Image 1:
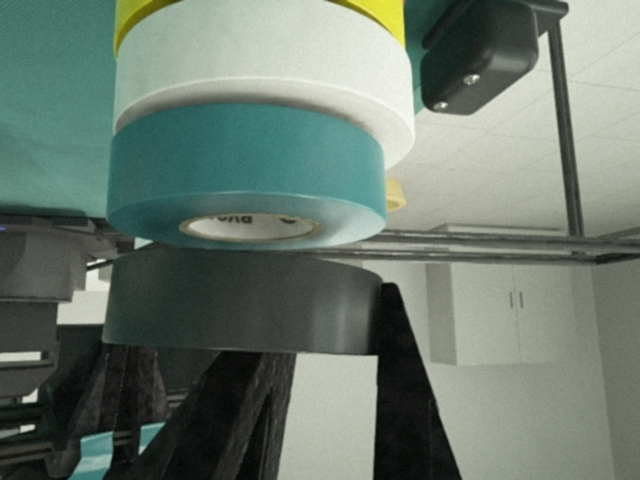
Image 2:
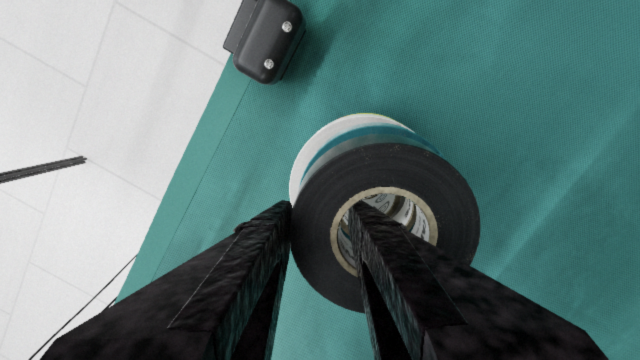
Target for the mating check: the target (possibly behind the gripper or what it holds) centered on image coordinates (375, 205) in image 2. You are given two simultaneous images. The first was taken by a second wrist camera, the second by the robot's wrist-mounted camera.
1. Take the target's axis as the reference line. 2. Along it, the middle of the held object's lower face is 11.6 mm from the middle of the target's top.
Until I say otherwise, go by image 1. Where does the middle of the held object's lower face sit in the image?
(253, 274)

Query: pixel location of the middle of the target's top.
(252, 230)

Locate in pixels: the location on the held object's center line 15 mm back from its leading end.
(248, 333)

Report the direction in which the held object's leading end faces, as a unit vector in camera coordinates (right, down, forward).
[0.05, -0.98, 0.21]

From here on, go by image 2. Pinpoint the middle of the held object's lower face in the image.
(376, 215)

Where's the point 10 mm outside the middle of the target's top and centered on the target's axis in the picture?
(377, 213)

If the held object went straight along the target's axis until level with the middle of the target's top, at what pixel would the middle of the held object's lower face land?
(374, 206)

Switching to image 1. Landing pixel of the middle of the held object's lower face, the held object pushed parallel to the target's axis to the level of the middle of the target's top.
(253, 230)

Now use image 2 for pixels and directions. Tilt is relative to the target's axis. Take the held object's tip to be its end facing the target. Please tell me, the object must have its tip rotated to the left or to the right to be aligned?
To the right.

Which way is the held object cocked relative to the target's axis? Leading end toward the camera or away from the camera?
Toward

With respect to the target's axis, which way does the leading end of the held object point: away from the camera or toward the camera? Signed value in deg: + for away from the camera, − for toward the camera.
-4

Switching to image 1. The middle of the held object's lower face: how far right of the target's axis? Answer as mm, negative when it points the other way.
0.4

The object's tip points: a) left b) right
b
